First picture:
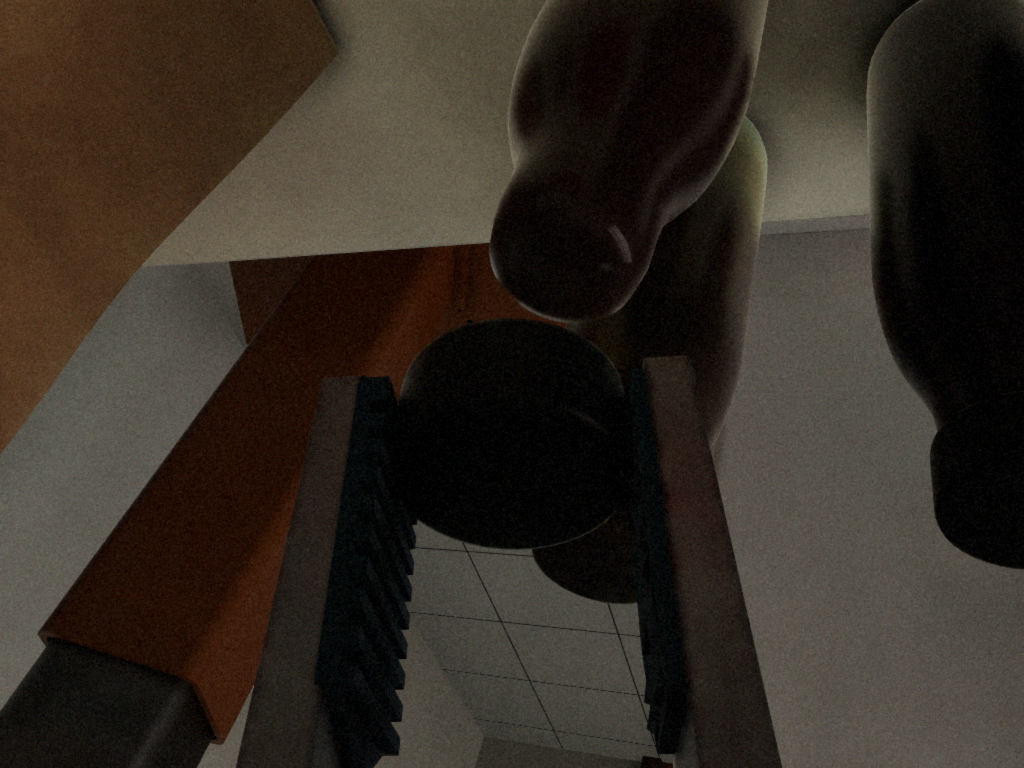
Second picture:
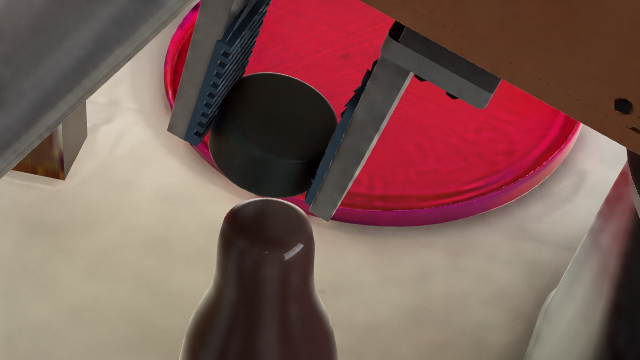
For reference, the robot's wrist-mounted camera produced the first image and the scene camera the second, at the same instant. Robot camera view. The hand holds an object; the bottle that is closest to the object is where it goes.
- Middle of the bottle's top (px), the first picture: [559, 272]
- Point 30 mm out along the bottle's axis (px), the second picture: [272, 138]
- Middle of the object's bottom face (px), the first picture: [513, 400]
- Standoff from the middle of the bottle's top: 27 mm
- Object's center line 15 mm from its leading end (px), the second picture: [281, 114]
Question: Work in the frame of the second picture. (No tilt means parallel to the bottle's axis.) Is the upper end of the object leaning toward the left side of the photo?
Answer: No
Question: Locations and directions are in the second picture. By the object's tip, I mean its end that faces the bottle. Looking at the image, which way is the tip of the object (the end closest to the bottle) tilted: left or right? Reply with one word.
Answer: left
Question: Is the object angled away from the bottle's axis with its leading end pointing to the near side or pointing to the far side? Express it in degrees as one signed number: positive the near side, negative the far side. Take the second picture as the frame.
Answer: -6.0
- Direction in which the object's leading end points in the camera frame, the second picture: [-0.28, 0.65, 0.71]
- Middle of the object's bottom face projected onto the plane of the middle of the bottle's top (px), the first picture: [557, 285]
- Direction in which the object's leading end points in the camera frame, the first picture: [0.03, -0.70, 0.71]
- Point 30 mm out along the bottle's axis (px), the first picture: [507, 402]
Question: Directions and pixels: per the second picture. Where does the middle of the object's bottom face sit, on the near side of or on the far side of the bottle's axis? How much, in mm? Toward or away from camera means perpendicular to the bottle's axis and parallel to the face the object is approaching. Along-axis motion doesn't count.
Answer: Near side, 2 mm
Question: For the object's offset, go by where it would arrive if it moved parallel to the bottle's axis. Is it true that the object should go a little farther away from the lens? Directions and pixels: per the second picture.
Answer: Yes
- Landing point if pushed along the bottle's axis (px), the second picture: [262, 227]
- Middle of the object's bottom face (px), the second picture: [266, 153]
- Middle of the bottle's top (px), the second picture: [267, 222]
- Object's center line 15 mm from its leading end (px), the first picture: [509, 483]
